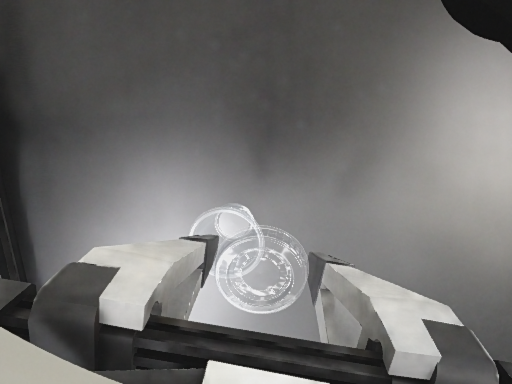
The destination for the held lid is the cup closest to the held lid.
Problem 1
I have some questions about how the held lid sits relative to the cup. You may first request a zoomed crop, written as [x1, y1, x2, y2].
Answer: [180, 114, 450, 384]
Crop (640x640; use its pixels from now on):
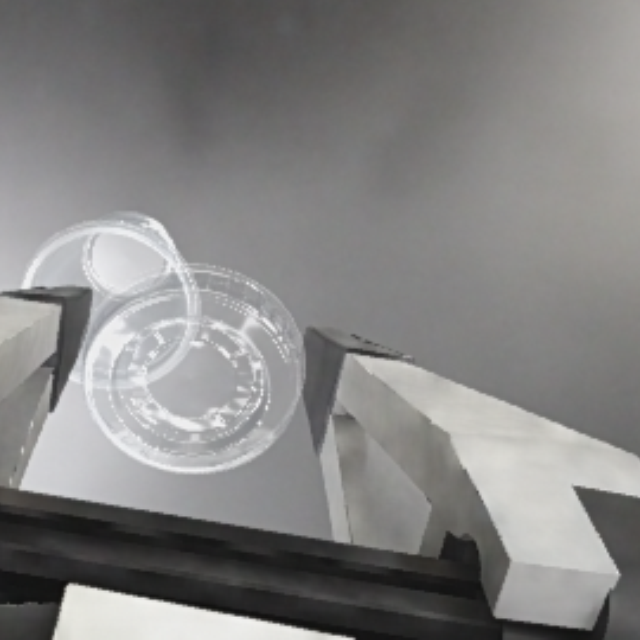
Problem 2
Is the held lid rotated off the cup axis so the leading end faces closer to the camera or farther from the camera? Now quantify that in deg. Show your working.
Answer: If it were straight, the held lid would be seen about 29° from end-on
It's seen about 33° from end-on
Its rear end leans 33 - 29 = 4° farther from the camera, so its leading end points closer to the camera
Answer: Closer, 4°
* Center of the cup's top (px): (108, 309)
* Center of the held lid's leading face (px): (191, 366)
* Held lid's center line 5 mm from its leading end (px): (190, 380)
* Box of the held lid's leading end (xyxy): [78, 264, 304, 459]
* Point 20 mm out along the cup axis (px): (93, 349)
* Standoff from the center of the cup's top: 22.2 mm
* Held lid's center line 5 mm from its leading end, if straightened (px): (189, 378)
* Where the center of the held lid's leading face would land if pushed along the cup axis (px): (196, 320)
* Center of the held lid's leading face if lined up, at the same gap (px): (91, 354)
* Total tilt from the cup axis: 5°
